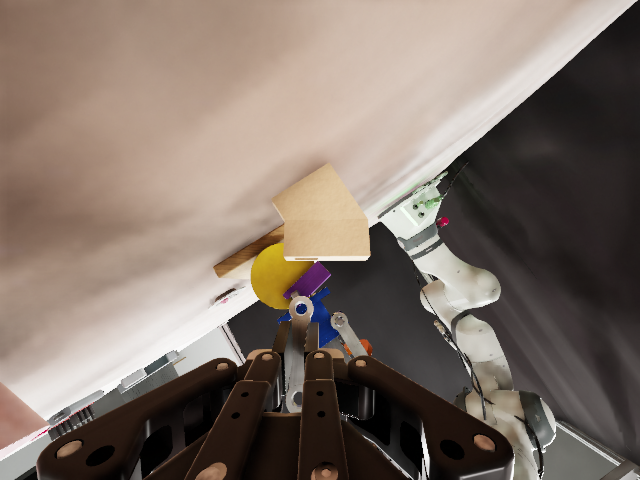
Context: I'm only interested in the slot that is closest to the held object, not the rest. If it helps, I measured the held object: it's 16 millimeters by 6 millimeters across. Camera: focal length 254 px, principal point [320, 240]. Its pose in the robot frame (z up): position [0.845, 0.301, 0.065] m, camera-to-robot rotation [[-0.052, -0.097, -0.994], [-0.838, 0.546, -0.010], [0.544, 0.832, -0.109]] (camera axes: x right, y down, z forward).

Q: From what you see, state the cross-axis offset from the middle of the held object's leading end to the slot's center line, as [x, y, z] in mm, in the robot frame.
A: [-4.3, -1.5, 1.9]
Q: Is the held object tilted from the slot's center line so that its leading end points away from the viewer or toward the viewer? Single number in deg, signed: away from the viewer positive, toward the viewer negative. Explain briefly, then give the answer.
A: If it were straight, the held object would be seen about 86° from end-on
It's seen about 82° from end-on
Its back end leans 86 - 82 = 4° toward the viewer, so its leading end points away from the viewer
Answer: 4
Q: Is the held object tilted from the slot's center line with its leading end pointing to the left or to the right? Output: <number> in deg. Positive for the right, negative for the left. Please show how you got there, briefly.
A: Leading end at [301, 296]
50 mm back along its center line: [299, 380]
If it were straight, that would be at [300, 379]
The difference has a component of 0.4 px to the left
At about 1.64 px/mm, that's 0.4 / 1.64 = 0.2 mm
Its back end leans asin(0.2 / 50) = 0° that way
Answer: 0
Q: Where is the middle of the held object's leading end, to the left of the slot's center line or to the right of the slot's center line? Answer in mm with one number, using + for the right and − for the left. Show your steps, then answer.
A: Leading end at [301, 296], slot at [306, 258]
Gap along the axis ≈ 26.7 mm
Pushed straight in, it lands at [302, 257]
Its miss has a component of 4.0 px to the left
Scale that way ≈ 1.41 px/mm
Offset = 4.0 / 1.41 = 2.8 mm
Answer: -2.8
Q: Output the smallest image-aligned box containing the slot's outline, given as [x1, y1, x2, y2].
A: [293, 257, 318, 260]
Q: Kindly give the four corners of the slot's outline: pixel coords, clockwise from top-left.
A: [293, 257], [318, 257], [318, 259], [294, 260]
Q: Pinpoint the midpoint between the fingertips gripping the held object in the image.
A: [300, 338]
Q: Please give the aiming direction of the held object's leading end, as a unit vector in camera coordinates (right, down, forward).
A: [0.00, -0.93, 0.35]
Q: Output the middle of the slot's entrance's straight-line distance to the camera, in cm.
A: 18.3 cm
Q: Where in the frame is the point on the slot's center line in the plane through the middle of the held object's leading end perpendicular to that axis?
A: [305, 296]
